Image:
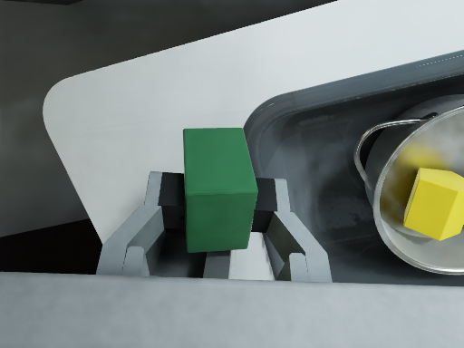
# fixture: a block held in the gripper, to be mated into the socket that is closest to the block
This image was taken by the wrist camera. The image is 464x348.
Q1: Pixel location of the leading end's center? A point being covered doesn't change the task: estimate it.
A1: (213, 216)
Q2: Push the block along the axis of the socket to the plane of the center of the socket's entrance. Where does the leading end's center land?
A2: (214, 234)
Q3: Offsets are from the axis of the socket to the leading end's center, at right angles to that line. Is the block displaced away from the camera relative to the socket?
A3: Yes
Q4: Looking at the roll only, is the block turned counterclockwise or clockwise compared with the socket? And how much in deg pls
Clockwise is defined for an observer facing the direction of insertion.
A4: counterclockwise, 12.5 deg
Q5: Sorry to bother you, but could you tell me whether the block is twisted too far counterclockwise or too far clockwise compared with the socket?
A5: Counterclockwise
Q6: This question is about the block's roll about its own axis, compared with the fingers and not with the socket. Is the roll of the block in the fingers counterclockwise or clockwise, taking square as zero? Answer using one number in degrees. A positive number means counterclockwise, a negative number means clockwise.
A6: 6.0
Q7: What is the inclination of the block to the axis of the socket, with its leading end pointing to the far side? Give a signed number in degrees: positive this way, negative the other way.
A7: 0.4
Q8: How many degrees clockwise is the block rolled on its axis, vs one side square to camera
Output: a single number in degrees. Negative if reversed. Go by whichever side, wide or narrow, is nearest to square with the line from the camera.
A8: -7.7
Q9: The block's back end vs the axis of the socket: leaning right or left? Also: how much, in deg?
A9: right, 3.0 deg
